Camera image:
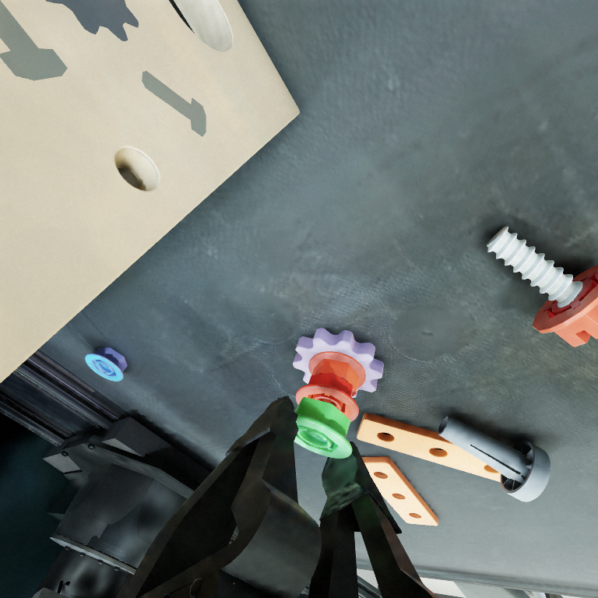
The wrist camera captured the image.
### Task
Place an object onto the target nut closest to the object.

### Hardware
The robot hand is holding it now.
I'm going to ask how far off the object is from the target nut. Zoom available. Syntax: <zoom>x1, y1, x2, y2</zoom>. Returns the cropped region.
<zoom>240, 260, 420, 440</zoom>
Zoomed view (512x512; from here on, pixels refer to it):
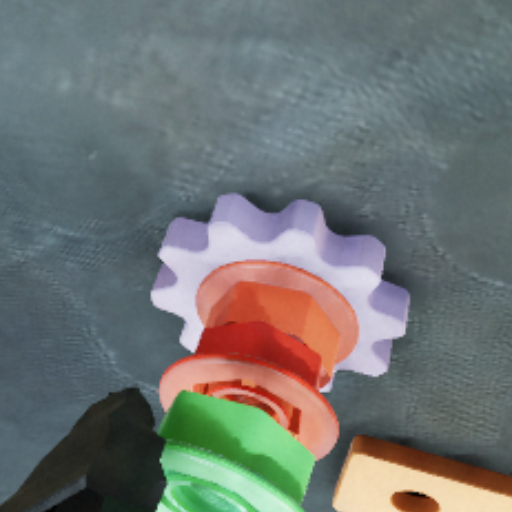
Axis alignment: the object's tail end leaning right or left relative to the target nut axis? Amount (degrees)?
Left, 5.7°
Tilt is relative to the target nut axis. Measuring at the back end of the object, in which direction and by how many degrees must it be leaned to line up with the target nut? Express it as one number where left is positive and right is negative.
-5.7°
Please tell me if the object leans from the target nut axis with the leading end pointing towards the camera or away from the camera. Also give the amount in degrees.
Towards, 7.1°
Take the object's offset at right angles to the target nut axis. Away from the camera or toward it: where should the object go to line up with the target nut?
Away from it
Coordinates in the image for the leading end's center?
x=237, y=436
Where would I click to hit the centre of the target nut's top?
x=245, y=417
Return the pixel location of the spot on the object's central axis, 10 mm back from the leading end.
x=215, y=493
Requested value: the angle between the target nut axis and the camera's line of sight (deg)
59.0°
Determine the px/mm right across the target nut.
5.3
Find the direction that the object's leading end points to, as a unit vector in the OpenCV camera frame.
[0.39, -0.69, 0.61]
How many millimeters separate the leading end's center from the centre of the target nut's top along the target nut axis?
16.8 mm
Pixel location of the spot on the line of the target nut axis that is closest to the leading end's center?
x=223, y=499
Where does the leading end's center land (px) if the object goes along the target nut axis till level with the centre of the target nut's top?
x=260, y=352
